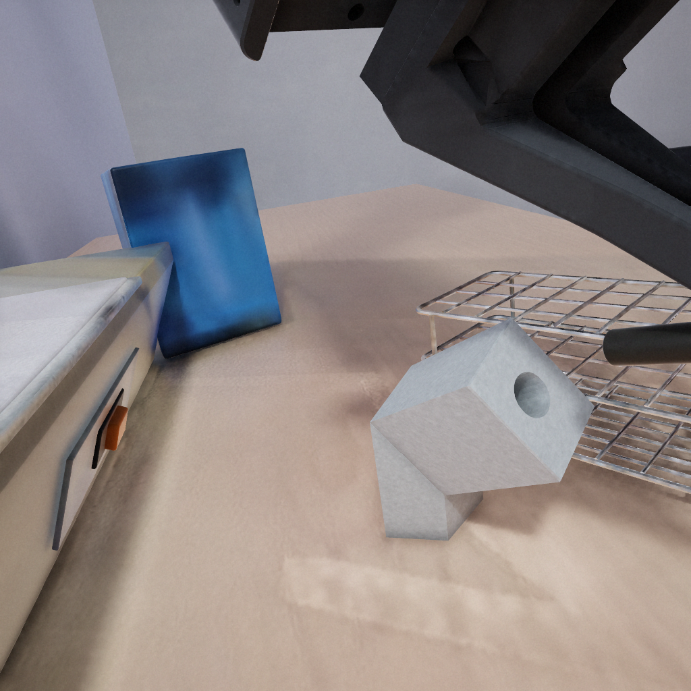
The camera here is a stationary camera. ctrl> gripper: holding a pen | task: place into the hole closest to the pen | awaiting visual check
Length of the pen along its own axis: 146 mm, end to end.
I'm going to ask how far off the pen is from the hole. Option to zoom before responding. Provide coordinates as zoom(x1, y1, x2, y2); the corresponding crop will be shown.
zoom(421, 220, 691, 490)
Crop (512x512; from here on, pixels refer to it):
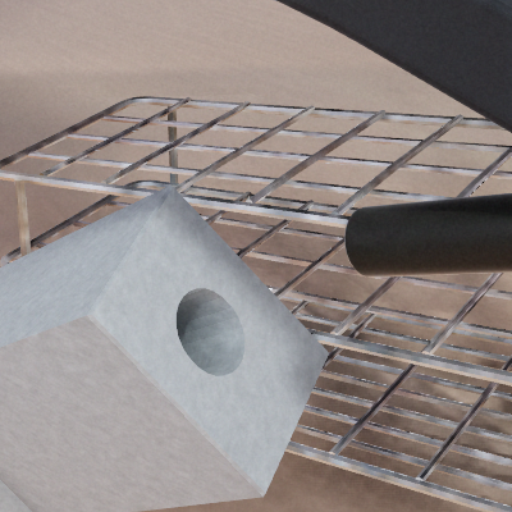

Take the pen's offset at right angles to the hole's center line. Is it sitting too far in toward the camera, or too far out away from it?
Too far in toward the camera

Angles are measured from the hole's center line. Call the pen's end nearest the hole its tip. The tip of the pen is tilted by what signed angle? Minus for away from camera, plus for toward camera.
+2°

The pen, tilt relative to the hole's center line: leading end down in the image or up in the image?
Up

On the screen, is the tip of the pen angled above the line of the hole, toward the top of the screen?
Yes
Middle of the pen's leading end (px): [362, 242]
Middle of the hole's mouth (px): [211, 331]
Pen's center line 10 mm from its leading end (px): [454, 235]
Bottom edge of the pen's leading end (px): [368, 277]
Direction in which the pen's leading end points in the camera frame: [-0.54, 0.08, 0.84]
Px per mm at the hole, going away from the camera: 5.4
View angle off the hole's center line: 47 degrees

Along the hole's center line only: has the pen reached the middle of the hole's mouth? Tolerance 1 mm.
No
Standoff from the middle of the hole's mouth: 27.1 mm
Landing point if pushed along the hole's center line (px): [185, 303]
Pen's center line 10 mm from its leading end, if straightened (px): [445, 213]
